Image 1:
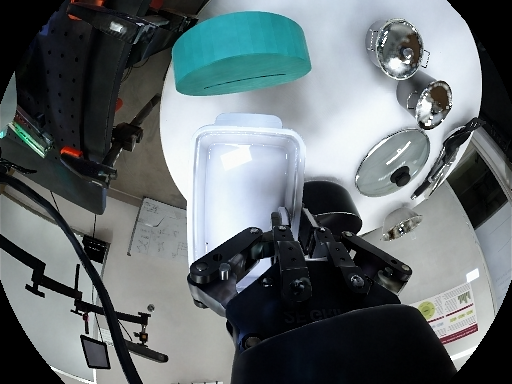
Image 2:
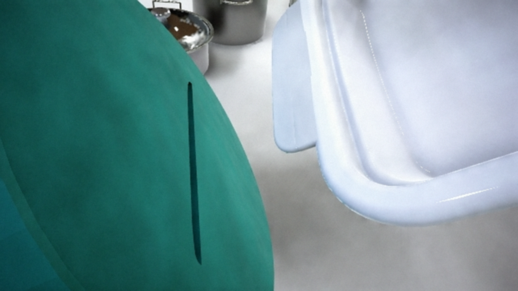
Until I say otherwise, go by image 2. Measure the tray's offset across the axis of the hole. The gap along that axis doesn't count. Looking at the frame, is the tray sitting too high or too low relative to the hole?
Too high
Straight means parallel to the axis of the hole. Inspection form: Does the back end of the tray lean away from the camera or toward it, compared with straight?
The back end leans 19° toward the camera.
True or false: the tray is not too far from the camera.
True
